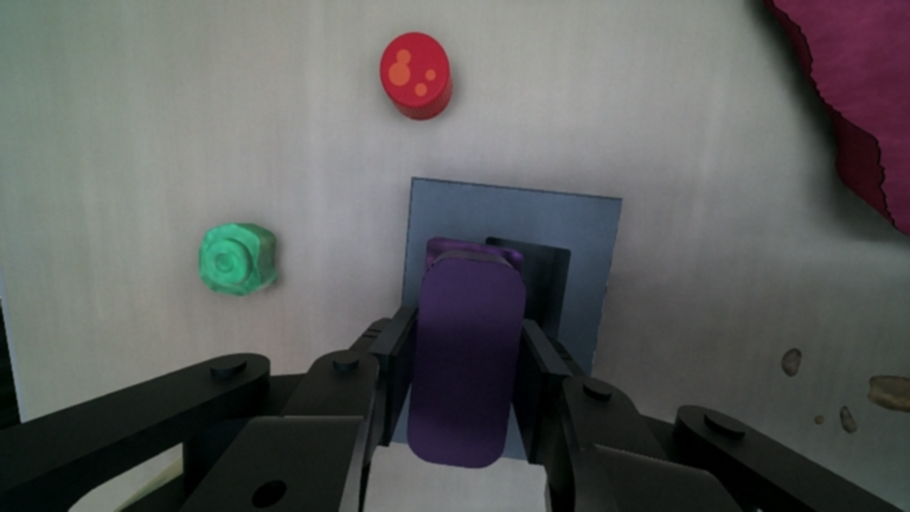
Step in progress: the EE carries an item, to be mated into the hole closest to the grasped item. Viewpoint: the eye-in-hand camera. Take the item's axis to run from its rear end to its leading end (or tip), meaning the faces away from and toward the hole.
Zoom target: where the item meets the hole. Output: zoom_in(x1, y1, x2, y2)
zoom_in(320, 162, 670, 512)
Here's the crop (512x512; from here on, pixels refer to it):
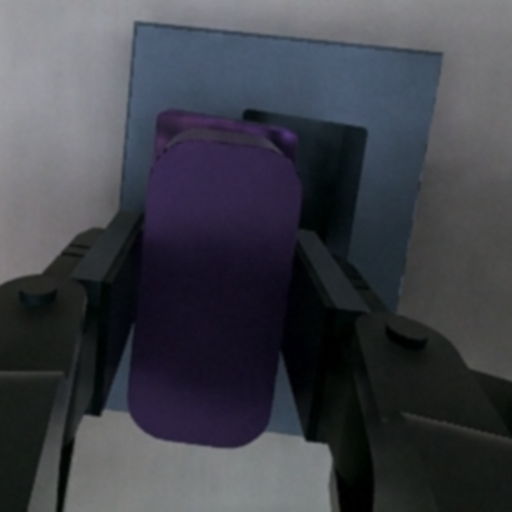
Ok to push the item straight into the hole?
Not yet. Shift the item 20 mm right and 5 mm away from the camera. Then guide it straight in.
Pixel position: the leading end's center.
(212, 235)
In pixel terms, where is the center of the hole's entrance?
(288, 237)
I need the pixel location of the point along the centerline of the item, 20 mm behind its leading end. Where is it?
(211, 267)
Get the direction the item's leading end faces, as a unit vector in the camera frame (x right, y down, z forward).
[0.04, -0.12, 0.99]
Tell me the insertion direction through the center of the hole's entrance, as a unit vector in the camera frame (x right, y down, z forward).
[0.05, -0.13, 0.99]
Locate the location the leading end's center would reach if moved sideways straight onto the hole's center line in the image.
(289, 239)
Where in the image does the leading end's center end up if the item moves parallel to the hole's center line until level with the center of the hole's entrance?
(212, 233)
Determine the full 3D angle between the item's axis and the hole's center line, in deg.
1°
